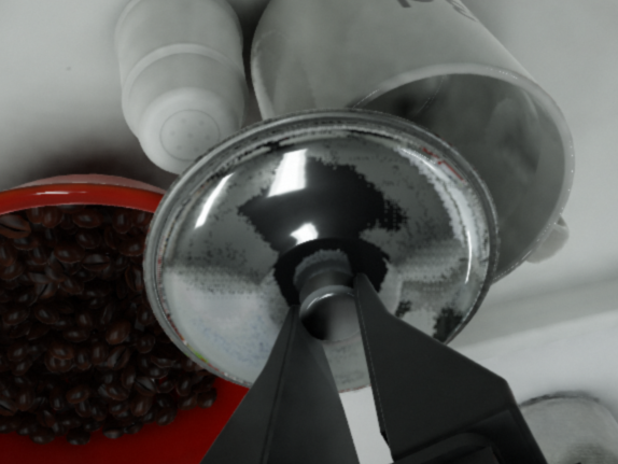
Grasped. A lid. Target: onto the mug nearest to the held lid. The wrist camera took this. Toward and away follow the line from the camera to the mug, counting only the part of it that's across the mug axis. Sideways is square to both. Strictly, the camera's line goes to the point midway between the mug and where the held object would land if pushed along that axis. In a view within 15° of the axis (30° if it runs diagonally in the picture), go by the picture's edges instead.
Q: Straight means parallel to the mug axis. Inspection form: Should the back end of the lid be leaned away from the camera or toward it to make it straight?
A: The back end should be leaned 2° away from the camera.
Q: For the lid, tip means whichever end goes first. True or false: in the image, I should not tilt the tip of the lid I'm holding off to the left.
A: False
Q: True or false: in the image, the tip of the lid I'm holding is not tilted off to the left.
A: True
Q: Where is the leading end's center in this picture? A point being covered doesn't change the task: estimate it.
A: (324, 265)
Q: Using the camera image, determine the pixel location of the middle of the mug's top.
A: (438, 199)
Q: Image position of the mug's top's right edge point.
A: (575, 138)
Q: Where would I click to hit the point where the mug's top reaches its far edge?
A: (475, 296)
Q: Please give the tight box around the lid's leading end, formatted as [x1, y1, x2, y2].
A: [143, 107, 498, 390]
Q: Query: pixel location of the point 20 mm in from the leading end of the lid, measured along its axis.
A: (334, 316)
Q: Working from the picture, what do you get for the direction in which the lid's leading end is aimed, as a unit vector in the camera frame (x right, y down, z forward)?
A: [-0.11, -0.53, 0.84]
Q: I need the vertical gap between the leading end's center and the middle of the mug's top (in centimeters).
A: 0.79 cm
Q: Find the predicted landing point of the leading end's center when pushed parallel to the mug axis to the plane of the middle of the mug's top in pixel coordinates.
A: (318, 248)
